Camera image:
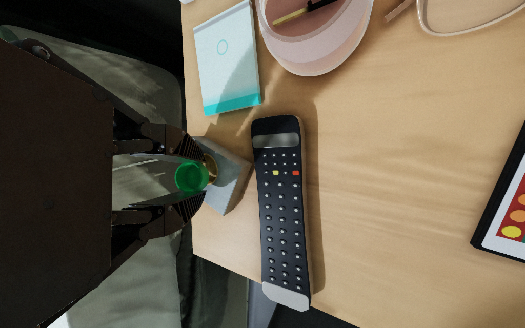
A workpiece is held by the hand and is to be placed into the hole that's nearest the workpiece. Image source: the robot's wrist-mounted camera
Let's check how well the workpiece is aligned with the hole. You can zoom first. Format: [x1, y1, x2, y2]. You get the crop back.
[160, 130, 260, 230]
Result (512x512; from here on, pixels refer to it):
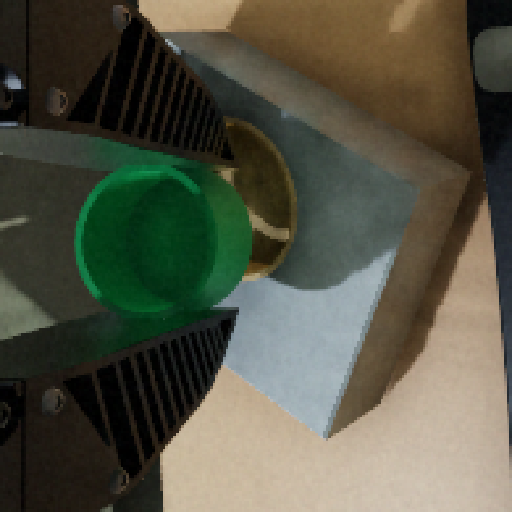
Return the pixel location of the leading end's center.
(188, 239)
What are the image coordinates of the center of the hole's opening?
(230, 199)
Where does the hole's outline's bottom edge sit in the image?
(251, 274)
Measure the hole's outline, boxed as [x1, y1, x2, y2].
[173, 122, 291, 274]
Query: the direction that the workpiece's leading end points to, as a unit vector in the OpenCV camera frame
[0.19, 0.04, 0.98]
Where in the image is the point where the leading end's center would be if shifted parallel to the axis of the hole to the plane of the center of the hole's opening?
(209, 233)
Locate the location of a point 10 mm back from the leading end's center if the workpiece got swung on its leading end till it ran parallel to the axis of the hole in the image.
(150, 250)
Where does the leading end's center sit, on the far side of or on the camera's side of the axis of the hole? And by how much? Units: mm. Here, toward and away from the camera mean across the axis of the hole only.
8 mm to the far side
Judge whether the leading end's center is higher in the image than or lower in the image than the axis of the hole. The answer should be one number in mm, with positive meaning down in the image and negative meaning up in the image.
6
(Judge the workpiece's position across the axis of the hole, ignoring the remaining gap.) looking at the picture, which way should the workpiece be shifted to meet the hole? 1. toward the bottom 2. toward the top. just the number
2
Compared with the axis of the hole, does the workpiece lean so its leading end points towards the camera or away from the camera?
Away
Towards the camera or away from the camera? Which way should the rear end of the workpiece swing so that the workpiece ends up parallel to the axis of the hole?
Away
